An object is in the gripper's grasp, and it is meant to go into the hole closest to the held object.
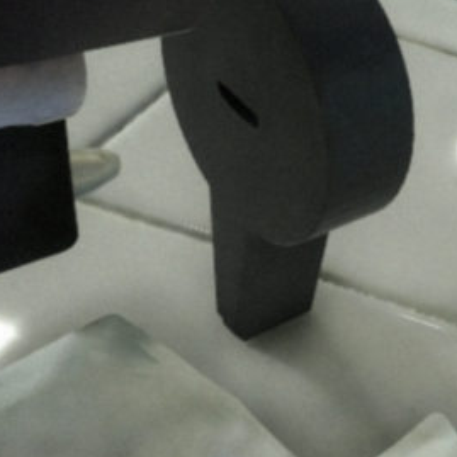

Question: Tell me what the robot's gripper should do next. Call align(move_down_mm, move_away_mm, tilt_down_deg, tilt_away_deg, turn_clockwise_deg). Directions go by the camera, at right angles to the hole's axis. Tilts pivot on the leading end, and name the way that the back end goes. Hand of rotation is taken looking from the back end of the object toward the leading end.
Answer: align(-3.2, -2.5, -1, -1, 0)
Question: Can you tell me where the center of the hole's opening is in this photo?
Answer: [237, 105]
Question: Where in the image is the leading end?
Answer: [119, 159]
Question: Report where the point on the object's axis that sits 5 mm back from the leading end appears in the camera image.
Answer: [84, 170]
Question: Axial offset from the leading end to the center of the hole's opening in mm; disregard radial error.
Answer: 19.1 mm
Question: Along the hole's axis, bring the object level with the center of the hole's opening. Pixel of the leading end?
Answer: [236, 126]
